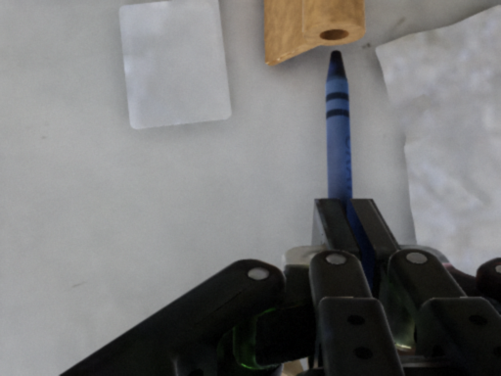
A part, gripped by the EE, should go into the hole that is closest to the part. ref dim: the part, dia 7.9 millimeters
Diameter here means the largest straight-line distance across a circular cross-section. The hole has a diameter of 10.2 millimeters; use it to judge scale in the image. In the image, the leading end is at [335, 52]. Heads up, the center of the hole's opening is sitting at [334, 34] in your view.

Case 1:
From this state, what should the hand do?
Swing the part's tail end 12° farther from the camera, pivoting on its leading end. Then slide it straight in.
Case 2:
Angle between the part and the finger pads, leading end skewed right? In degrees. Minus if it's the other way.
1
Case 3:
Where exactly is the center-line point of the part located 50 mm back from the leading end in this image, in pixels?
[340, 191]
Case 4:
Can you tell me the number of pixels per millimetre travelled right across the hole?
2.9
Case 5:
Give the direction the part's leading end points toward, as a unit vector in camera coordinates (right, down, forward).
[0.02, -0.96, 0.29]
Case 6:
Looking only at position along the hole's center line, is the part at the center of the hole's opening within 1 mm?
no
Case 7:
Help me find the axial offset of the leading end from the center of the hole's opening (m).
0.0063 m
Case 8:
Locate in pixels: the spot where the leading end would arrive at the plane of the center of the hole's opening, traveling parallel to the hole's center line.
[335, 34]
